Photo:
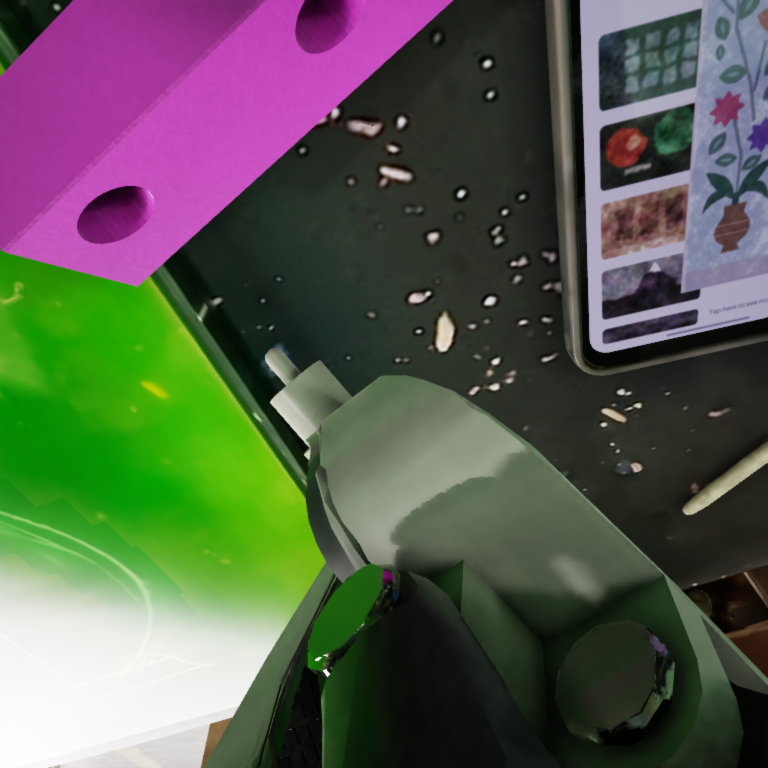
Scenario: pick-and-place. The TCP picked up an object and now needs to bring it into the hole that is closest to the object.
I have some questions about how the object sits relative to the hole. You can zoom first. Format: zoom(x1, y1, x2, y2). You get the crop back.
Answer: zoom(0, 0, 430, 430)
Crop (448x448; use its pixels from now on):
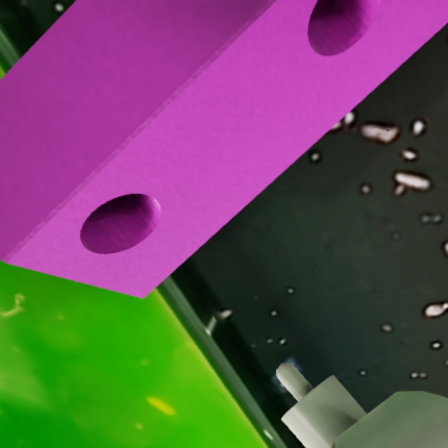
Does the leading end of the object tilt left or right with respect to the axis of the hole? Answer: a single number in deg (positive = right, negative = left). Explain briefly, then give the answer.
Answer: Leading end at (279, 365)
10 mm back along its center line: (325, 417)
If it were straight, that would be at (320, 420)
The difference has a component of 5.5 px right
At about 7.04 px/mm, that's 5.5 / 7.04 = 0.8 mm
Its tail end leans asin(0.8 / 10) = 5° that way, so its leading end points left
Answer: -5
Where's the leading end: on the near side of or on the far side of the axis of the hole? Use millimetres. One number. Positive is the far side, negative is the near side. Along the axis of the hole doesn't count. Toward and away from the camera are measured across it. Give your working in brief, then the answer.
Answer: Leading end at (279, 365), hole at (122, 225)
Gap along the axis ≈ 34.6 mm
Pushed straight in, it lands at (145, 184)
Its miss has a component of 22.4 px to the near side
Scale that way ≈ 4.16 px/mm
Offset = 22.4 / 4.16 = 5.4 mm
Answer: -5.4
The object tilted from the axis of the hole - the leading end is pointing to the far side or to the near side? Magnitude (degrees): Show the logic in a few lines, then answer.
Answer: If it were straight, the object would be seen about 74° from end-on
It's seen about 82° from end-on
Its tail end leans 82 - 74 = 8° to the far side, so its leading end points to the near side
Answer: 8° to the near side
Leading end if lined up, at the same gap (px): (248, 398)
